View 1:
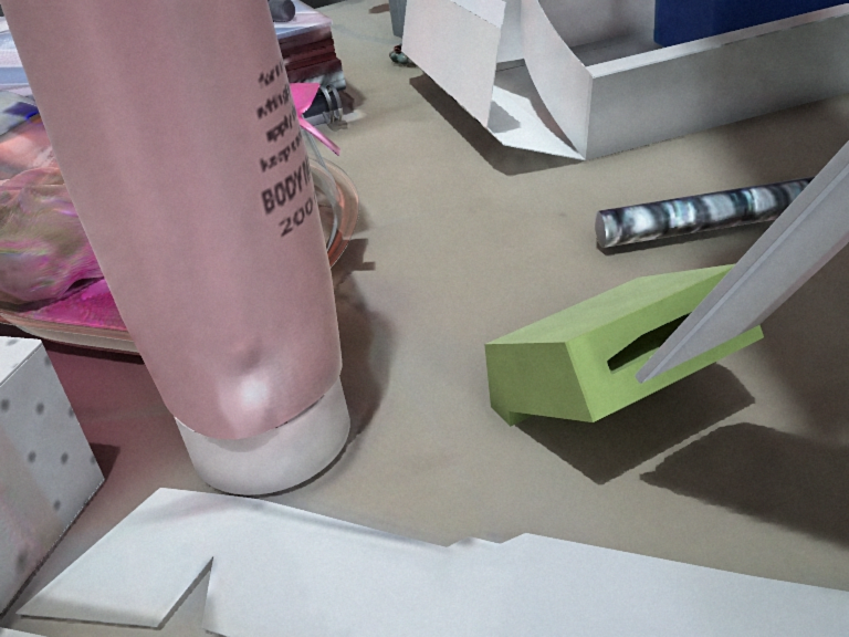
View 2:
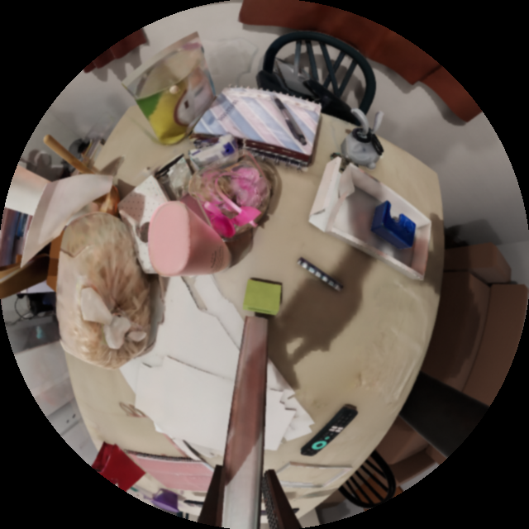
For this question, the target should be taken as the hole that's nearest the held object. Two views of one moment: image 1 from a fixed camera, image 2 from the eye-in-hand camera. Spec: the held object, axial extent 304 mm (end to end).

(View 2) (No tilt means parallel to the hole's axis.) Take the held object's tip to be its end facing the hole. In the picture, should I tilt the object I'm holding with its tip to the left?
No
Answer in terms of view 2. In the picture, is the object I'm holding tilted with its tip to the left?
Yes
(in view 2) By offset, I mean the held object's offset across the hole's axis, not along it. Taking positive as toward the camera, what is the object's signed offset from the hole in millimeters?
-1.8 mm
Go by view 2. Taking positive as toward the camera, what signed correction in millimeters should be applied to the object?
+1.8 mm
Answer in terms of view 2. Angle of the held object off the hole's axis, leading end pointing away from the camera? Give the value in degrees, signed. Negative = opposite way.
27
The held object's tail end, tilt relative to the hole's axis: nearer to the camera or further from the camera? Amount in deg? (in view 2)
27° nearer
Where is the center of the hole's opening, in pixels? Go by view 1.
(669, 334)
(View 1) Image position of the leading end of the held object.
(696, 347)
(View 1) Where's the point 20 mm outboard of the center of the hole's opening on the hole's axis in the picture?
(736, 332)
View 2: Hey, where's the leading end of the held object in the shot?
(257, 317)
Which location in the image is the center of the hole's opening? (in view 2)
(260, 310)
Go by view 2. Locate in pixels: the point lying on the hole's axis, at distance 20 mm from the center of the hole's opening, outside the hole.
(258, 324)
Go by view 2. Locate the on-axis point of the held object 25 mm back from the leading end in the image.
(255, 331)
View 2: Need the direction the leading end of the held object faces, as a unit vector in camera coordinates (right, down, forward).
[0.04, -0.47, 0.88]
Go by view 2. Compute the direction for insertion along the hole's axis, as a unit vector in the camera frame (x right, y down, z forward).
[0.13, -0.81, 0.57]
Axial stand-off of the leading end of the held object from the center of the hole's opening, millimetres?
10.5 mm
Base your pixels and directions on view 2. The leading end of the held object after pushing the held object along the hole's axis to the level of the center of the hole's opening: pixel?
(258, 310)
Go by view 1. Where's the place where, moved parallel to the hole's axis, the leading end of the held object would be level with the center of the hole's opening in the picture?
(663, 347)
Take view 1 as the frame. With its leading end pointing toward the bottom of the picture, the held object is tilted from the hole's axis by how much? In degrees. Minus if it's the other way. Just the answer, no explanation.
26
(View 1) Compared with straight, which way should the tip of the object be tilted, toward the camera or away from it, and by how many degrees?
Toward the camera, 10°
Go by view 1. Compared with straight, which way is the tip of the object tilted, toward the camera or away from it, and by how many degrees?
Away from the camera, 10°
